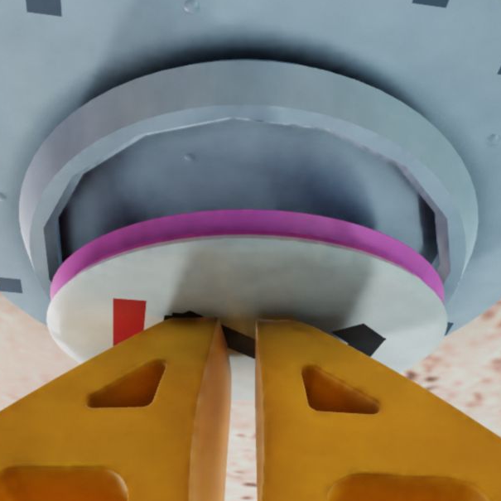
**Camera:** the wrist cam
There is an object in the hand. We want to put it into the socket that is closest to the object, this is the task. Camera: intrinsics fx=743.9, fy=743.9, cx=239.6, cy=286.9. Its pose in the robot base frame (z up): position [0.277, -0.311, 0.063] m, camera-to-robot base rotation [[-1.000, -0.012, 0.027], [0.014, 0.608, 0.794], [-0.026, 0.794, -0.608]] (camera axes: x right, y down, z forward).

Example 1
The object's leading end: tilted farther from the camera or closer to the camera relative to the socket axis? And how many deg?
Closer, 11 deg
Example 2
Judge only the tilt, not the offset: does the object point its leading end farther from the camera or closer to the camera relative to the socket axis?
Closer
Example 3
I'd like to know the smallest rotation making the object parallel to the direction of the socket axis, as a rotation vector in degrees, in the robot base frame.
[11, 1, 0]
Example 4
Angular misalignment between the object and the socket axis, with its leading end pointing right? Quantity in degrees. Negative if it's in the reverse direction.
-1
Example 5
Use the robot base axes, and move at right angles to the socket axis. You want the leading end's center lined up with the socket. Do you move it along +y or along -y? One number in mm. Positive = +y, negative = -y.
0
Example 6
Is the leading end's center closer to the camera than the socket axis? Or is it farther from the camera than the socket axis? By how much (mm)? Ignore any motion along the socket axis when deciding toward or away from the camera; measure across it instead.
0 mm
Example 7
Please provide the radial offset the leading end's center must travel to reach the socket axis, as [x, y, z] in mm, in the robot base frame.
[0.1, 0.4, 0.0]
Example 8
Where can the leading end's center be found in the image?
(246, 310)
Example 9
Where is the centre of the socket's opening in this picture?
(246, 274)
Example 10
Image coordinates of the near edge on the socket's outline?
(250, 121)
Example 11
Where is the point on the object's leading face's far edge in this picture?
(244, 376)
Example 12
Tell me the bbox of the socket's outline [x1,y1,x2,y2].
[51, 126, 445, 374]
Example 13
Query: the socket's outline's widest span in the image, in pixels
394 px
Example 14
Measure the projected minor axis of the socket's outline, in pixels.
247 px
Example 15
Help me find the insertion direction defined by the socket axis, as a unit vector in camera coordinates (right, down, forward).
[0.03, -0.79, 0.61]
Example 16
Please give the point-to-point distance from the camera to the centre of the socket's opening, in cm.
8.1 cm
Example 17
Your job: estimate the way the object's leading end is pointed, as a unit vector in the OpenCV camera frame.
[0.01, -0.89, 0.45]
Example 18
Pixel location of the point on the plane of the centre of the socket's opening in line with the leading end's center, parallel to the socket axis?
(247, 272)
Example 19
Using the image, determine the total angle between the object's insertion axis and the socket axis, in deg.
11 deg
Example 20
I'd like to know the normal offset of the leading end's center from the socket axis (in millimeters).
0 mm
